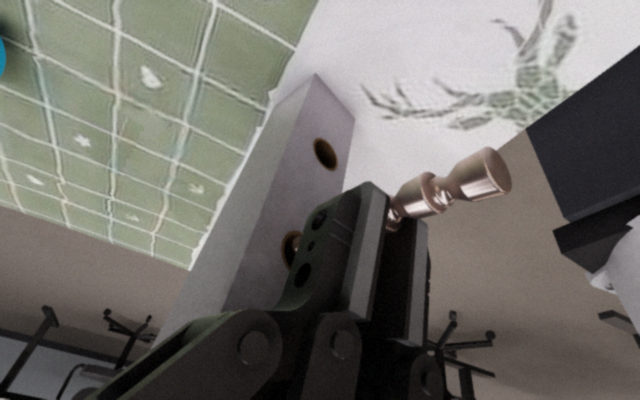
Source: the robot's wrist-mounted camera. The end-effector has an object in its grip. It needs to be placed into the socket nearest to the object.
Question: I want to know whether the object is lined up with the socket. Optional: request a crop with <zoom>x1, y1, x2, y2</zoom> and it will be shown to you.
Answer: <zoom>240, 190, 340, 290</zoom>
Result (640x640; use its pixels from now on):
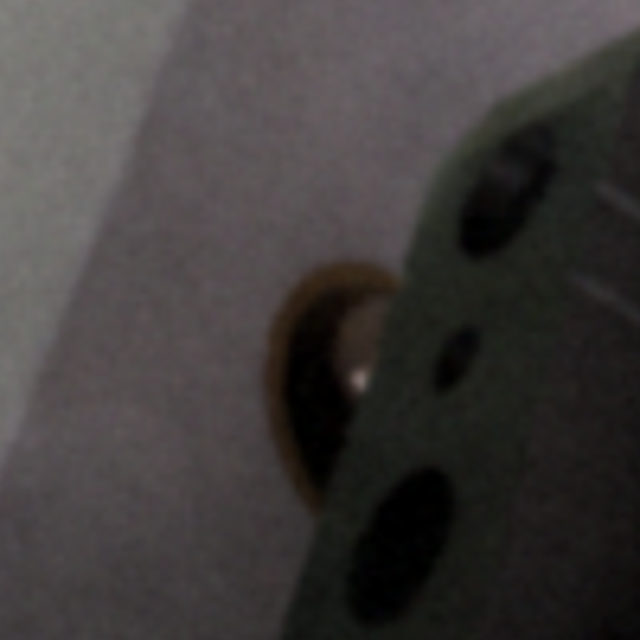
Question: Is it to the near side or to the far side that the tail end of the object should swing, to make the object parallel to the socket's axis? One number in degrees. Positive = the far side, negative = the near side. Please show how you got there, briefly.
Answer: Leading end at x=385, y=365
10 mm back along its center line: x=478, y=328
If it were straight, that would be at x=501, y=320
The difference has a component of 21.5 px to the near side
At about 10.5 px/mm, that's 21.5 / 10.5 = 2.0 mm
Its tail end leans asin(2.0 / 10) = 12° that way, so its leading end points to the far side
=> 12
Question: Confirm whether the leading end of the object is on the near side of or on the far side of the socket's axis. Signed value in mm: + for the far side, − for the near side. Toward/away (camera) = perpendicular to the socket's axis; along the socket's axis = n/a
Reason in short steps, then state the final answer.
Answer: Leading end at x=385, y=365, socket at x=382, y=411
Gap along the axis ≈ 1.8 mm
Pushed straight in, it lands at x=366, y=373
Its miss has a component of 3.0 px to the near side
Scale that way ≈ 10.71 px/mm
Offset = 3.0 / 10.71 = 0.3 mm
=> -0.3
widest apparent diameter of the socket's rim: 269 px
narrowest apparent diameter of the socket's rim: 180 px
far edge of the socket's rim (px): x=463, y=379
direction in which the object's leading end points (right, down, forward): [-0.60, 0.33, 0.73]
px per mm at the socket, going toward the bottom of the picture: 15.9
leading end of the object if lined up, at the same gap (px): x=402, y=403
